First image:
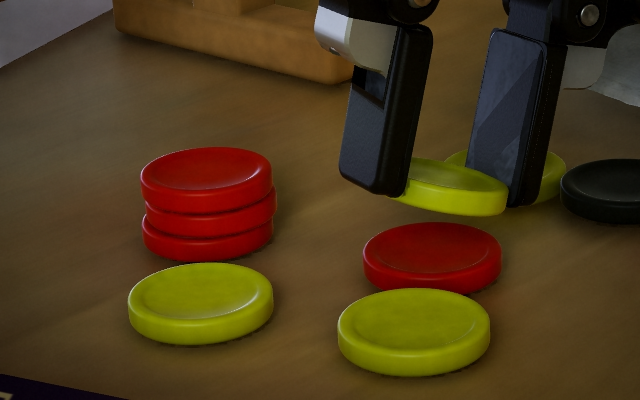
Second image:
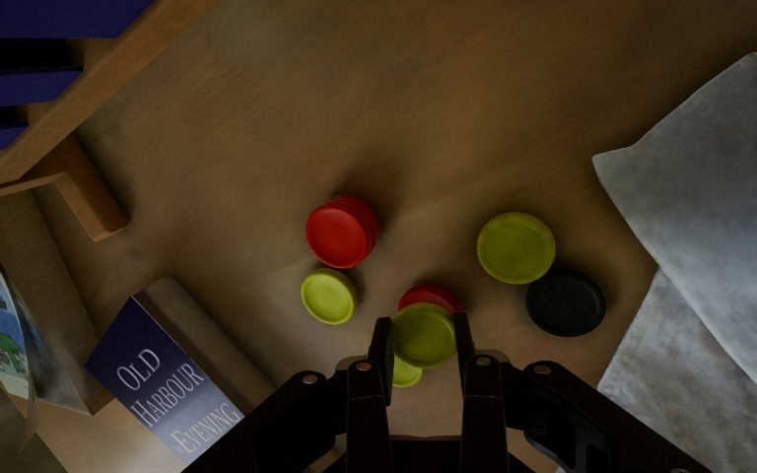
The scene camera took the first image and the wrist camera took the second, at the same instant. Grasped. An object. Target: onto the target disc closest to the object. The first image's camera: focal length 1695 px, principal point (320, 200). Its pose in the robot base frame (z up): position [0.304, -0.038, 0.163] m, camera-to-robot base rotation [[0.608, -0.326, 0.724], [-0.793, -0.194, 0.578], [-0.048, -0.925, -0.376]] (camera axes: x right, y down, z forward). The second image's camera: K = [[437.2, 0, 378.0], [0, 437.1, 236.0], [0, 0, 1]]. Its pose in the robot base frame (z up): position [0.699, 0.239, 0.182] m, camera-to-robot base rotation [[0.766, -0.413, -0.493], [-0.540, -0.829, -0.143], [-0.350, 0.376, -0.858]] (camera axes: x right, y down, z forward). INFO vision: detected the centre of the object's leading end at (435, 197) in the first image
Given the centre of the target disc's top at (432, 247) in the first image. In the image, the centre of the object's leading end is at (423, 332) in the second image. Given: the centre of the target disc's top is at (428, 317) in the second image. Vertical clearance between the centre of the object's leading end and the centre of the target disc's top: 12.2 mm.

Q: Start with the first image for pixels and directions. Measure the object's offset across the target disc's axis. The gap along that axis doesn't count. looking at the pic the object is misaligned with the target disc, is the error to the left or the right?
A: to the right
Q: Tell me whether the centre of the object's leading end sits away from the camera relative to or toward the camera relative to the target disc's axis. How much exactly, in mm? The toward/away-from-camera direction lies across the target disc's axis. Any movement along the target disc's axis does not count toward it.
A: 0 mm
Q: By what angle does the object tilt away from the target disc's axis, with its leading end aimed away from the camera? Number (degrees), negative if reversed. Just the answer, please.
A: -10
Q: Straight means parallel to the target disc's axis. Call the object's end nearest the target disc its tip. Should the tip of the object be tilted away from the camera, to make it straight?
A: Yes
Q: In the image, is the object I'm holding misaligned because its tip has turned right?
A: No
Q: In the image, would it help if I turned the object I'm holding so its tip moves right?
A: Yes
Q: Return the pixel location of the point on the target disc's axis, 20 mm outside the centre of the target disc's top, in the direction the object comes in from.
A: (430, 165)
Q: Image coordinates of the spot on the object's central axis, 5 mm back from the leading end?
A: (439, 175)
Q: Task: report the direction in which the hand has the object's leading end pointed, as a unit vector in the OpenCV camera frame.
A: [-0.18, 0.96, 0.22]
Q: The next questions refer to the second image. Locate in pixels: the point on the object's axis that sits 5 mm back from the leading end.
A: (423, 338)
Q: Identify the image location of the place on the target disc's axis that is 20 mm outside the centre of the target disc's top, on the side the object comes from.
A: (417, 341)
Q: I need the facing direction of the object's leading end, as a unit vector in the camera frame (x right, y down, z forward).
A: [0.08, -0.32, 0.94]
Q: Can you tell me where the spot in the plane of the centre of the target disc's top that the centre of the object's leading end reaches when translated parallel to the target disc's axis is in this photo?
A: (430, 318)
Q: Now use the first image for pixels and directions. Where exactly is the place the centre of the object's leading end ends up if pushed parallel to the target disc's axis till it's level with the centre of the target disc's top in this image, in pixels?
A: (436, 247)
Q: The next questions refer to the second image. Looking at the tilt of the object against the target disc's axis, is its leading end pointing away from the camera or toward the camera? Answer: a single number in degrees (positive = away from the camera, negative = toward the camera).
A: 10
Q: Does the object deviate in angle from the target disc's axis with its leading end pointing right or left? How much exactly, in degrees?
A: Left, 13°
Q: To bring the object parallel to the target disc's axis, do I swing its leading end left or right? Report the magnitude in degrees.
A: Right, 13°
